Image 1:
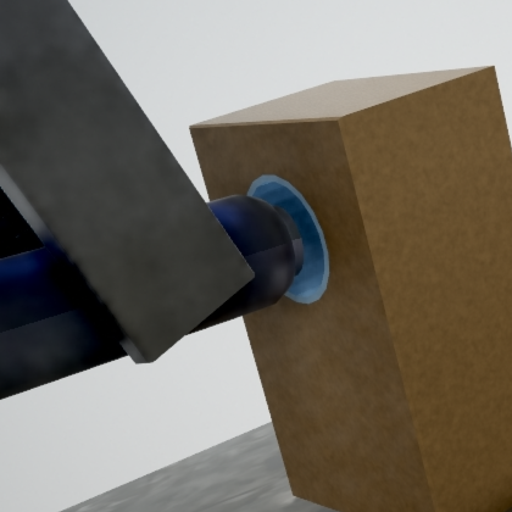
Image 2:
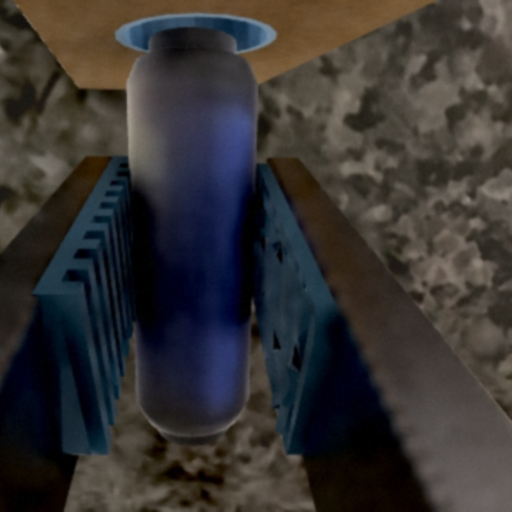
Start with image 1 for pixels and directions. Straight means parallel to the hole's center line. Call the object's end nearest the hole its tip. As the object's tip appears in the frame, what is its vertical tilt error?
Tip tilted down

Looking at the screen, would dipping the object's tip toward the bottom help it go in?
No

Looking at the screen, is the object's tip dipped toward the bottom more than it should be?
Yes
